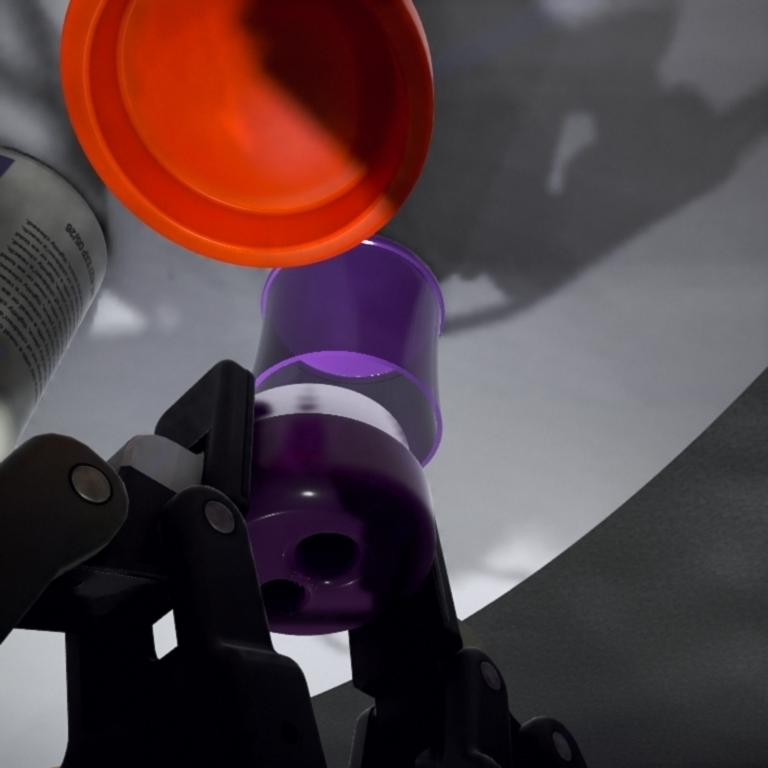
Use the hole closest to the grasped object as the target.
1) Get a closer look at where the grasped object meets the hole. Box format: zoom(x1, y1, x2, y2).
zoom(150, 250, 600, 700)
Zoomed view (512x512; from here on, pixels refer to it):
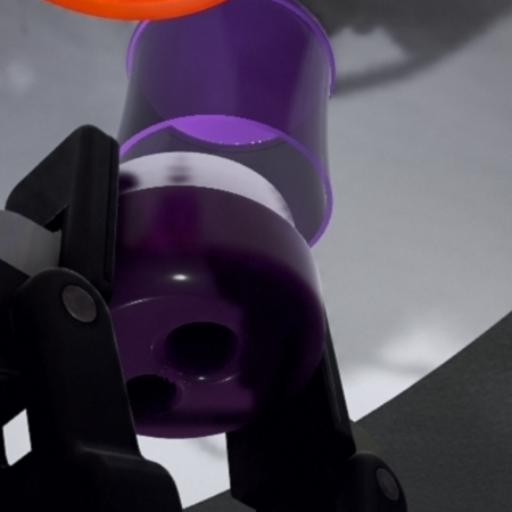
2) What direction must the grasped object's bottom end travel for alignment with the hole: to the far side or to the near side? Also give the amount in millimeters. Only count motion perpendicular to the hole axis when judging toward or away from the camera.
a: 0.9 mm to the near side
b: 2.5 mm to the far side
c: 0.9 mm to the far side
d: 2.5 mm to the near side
b
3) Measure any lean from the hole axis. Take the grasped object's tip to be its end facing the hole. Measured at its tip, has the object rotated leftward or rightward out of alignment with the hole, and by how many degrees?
Leftward, 5°
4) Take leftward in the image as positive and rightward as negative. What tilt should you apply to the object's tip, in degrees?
-5°
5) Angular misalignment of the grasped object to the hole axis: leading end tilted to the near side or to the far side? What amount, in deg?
Far side, 5 degrees
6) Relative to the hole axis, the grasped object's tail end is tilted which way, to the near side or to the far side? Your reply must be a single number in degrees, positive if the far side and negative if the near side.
-5
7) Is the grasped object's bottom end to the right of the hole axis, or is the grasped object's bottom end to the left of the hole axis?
Left
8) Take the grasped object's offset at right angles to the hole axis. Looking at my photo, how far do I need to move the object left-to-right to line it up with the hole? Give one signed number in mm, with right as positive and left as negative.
+5.5 mm
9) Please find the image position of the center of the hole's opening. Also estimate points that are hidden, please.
[217, 203]
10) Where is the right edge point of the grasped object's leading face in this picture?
[294, 247]
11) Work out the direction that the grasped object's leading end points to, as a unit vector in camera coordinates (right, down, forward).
[-0.06, -0.61, 0.79]
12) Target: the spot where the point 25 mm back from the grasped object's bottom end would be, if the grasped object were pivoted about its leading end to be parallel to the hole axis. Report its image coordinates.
[165, 362]
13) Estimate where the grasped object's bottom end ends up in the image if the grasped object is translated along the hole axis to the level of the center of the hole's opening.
[189, 190]
